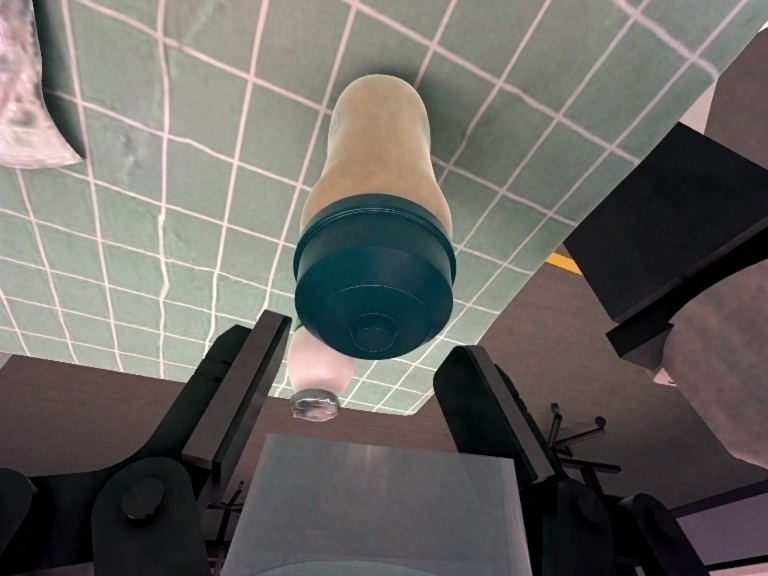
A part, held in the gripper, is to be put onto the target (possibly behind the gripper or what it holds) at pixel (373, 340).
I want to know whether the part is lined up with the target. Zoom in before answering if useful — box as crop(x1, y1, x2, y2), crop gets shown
crop(190, 166, 600, 576)
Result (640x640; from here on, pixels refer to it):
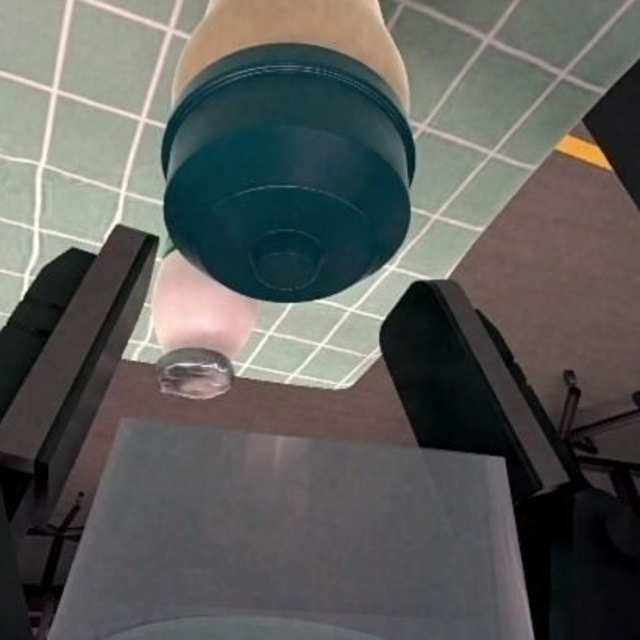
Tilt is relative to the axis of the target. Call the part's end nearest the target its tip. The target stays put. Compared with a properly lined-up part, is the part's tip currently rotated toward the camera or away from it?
The tip is rotated 21° toward the camera.
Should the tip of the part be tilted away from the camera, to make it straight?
Yes
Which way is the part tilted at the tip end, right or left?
Right
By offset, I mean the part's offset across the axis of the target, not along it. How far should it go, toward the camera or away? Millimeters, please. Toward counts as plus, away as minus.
+2.5 mm
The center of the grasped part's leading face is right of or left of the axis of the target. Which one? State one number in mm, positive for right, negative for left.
+3.3
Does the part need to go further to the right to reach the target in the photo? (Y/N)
N
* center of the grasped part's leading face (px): (309, 437)
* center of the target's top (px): (286, 272)
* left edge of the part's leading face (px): (128, 418)
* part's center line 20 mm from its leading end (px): (294, 628)
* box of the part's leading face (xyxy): [121, 417, 505, 457]
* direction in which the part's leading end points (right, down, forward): [0.09, -0.90, 0.42]
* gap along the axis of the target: 24.7 mm
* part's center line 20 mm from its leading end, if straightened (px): (312, 635)
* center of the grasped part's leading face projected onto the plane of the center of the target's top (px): (307, 282)
